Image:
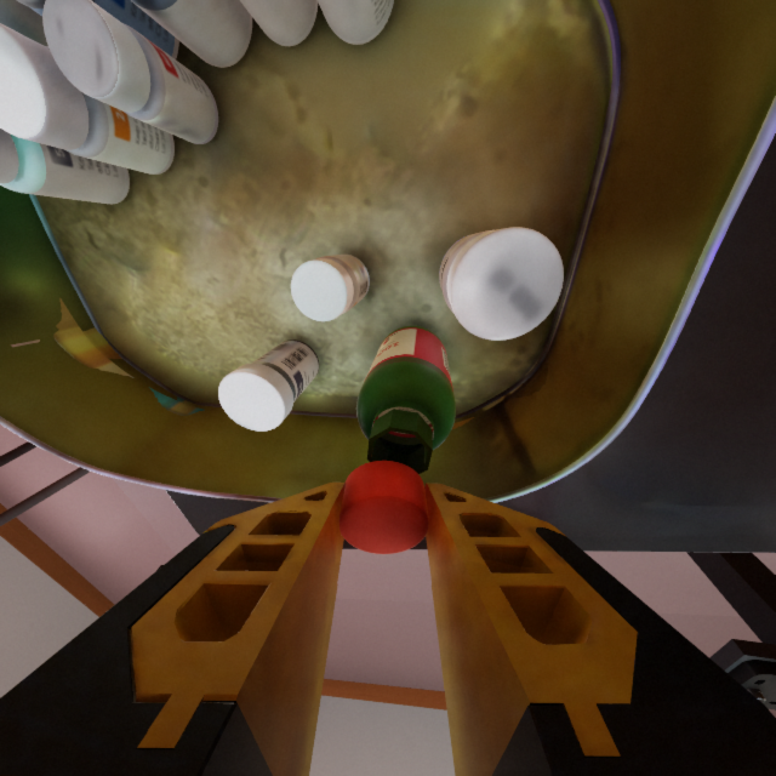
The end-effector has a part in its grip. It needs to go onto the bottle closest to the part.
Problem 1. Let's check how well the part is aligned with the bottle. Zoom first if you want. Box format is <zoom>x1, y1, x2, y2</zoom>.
<zoom>290, 400, 460, 570</zoom>
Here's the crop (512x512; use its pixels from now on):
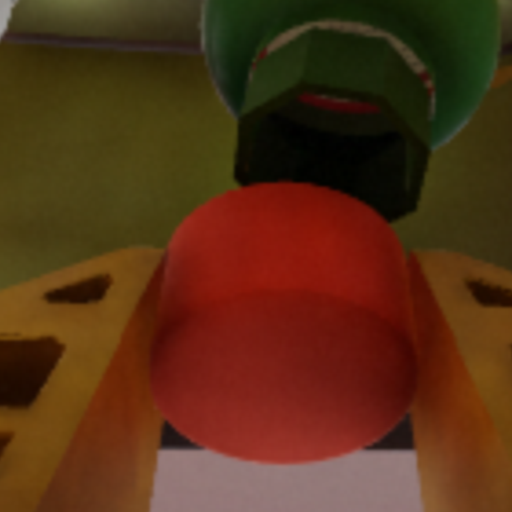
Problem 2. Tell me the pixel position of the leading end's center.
(285, 269)
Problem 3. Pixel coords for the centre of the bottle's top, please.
(327, 165)
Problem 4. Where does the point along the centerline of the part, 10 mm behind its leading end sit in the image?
(283, 346)
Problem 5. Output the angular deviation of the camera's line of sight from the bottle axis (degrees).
41.3
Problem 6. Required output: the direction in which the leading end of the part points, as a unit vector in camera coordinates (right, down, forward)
[0.00, -0.48, 0.88]
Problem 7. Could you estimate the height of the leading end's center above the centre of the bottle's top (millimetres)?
2.6
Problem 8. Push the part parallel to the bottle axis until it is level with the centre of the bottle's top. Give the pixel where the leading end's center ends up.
(288, 251)
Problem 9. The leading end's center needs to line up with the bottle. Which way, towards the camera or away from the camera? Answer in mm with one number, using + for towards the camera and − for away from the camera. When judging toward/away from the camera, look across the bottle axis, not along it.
+13.9
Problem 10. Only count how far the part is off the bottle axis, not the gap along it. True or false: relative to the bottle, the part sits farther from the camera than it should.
True
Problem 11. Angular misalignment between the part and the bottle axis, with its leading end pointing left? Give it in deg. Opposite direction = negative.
+7.1
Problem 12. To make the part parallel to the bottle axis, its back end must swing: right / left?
left
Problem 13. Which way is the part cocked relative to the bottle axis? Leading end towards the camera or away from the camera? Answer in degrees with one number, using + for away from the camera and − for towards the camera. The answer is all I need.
-0.3
